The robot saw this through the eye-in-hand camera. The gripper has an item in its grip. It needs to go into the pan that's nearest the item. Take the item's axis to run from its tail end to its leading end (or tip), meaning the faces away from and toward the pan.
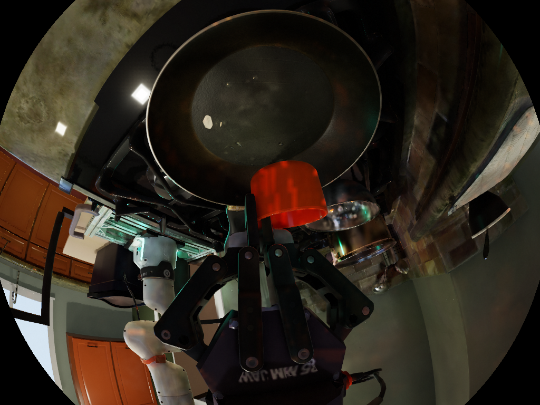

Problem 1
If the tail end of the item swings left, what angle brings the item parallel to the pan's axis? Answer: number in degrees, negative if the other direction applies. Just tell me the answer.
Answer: -6

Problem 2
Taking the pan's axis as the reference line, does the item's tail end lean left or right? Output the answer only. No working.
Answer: left

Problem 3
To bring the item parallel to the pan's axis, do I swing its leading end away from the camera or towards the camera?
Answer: away

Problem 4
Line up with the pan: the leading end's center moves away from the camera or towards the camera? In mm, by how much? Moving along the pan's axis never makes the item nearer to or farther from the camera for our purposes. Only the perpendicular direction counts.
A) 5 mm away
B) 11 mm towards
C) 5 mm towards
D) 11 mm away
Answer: B
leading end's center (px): [283, 175]
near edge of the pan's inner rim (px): [229, 20]
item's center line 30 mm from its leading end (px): [290, 213]
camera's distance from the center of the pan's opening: 16.1 cm
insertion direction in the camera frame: [-0.19, -0.83, 0.52]
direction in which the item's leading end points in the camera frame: [-0.14, -0.94, 0.32]
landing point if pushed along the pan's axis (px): [275, 149]
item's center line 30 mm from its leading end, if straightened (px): [293, 209]
